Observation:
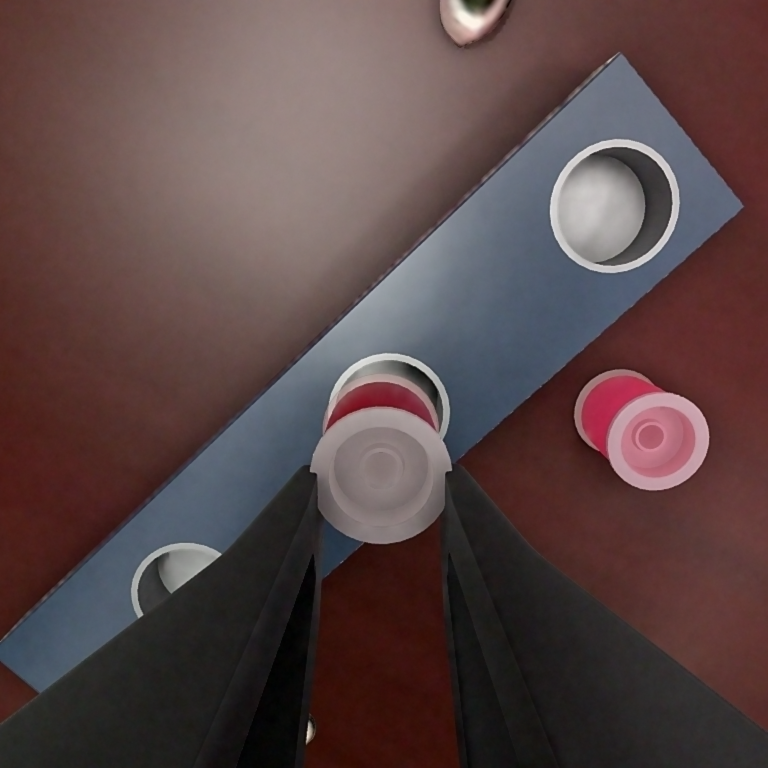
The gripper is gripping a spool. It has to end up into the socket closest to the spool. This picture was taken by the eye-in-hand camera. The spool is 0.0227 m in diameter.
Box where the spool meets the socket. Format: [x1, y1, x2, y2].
[260, 280, 520, 540]
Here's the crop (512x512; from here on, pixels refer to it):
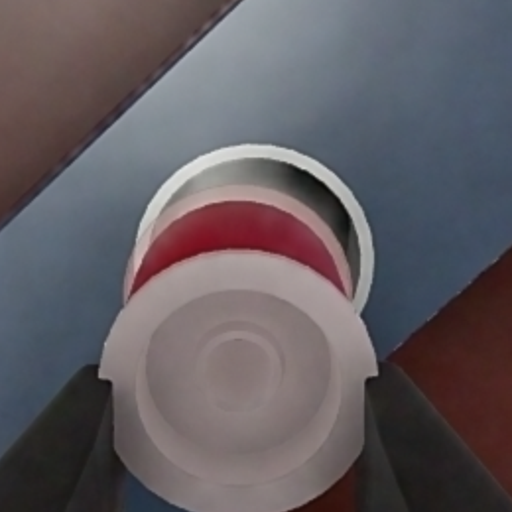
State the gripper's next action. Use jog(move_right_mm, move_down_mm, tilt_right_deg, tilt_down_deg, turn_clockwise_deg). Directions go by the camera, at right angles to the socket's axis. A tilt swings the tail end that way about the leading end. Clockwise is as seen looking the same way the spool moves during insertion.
jog(2.0, 3.5, 0, 0, 0)
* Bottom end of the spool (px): (237, 293)
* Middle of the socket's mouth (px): (254, 262)
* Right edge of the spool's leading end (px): (351, 293)
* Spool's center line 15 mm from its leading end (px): (238, 340)
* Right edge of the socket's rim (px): (361, 262)
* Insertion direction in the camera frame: [-0.01, -0.21, 0.98]
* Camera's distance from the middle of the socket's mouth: 16.1 cm
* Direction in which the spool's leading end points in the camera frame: [-0.01, -0.22, 0.98]
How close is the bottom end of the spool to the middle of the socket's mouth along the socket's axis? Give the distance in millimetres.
Hard to tell when looking along the axis: about 19 to 36 mm. A side view would help.
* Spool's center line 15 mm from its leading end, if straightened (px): (238, 340)
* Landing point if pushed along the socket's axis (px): (237, 234)
